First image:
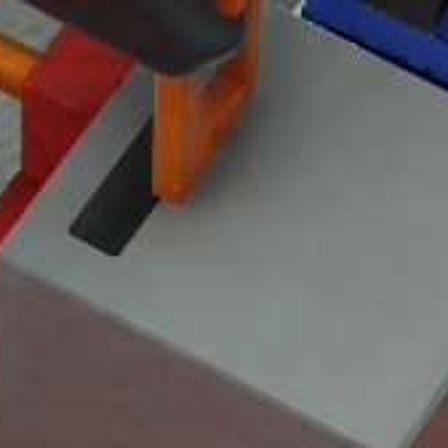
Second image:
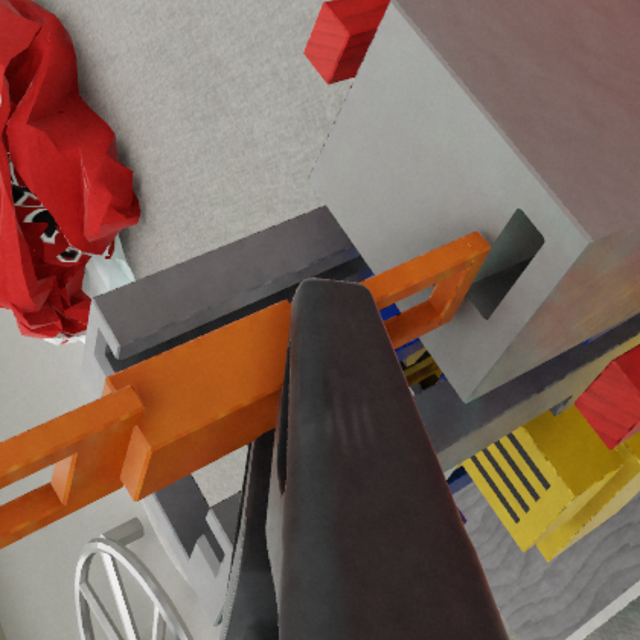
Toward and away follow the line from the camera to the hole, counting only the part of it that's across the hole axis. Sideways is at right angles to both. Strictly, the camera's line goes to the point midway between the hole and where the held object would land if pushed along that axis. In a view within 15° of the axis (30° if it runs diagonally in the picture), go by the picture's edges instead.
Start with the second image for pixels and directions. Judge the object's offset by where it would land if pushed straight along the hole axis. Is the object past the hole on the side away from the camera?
Yes

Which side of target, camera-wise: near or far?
Far.

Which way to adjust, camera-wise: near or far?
Near.

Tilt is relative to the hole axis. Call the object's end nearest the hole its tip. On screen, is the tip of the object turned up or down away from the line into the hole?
up

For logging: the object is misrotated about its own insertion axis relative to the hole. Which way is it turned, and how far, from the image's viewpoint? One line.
counterclockwise 4 degrees

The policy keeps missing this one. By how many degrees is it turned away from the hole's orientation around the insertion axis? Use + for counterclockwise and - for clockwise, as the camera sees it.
4°

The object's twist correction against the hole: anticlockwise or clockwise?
The twist correction is clockwise.
